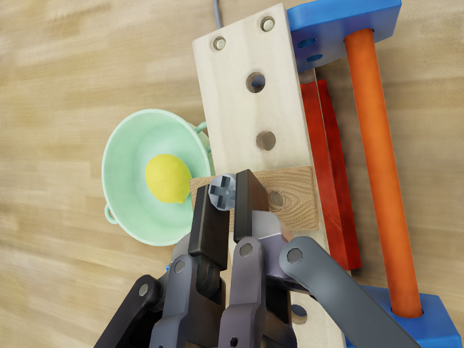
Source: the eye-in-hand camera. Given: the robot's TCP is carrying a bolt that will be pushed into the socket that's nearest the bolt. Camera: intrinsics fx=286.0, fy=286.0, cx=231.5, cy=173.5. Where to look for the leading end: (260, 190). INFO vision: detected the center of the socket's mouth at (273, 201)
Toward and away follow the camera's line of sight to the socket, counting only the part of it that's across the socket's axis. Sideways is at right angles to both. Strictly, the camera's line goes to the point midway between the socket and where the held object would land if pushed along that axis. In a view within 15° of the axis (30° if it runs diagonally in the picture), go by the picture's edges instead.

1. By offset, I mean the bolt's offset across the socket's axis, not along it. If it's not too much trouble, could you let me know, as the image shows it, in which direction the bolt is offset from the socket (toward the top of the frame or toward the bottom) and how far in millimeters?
Toward the top of the frame, 9.9 mm
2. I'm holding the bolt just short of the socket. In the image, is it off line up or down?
up
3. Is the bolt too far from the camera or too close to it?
Too far from the camera, by 3.0 mm.
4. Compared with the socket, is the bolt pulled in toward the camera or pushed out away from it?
Pushed out
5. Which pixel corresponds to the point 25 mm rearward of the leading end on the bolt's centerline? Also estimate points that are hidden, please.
(245, 191)
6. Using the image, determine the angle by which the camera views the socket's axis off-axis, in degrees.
19
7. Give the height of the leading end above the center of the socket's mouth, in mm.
3.5
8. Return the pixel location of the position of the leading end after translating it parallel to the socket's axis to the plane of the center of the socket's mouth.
(262, 189)
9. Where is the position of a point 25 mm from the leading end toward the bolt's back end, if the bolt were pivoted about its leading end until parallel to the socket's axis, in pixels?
(246, 196)
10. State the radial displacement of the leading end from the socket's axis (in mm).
10.4
